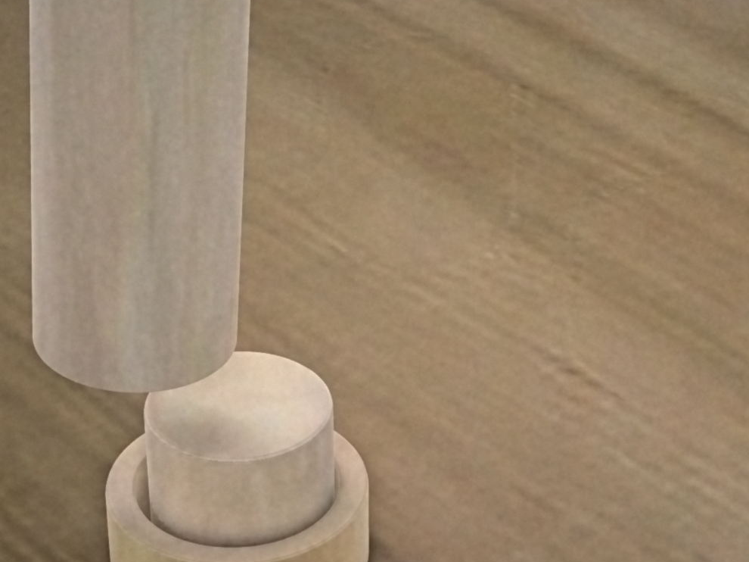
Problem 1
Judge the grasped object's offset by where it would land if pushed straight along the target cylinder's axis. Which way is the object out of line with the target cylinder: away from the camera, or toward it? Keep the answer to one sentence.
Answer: It is out of line toward the camera.
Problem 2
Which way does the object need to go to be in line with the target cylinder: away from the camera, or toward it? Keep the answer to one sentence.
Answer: It needs to go away from the camera.
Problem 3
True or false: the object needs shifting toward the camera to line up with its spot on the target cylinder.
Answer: False
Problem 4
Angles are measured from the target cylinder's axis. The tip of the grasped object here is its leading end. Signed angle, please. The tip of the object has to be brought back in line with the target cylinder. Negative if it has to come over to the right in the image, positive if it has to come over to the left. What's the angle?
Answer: -4°
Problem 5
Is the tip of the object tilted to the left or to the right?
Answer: The tip is tilted to the left.
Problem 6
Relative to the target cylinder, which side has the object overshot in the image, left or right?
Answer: Left
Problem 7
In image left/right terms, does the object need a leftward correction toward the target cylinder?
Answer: No
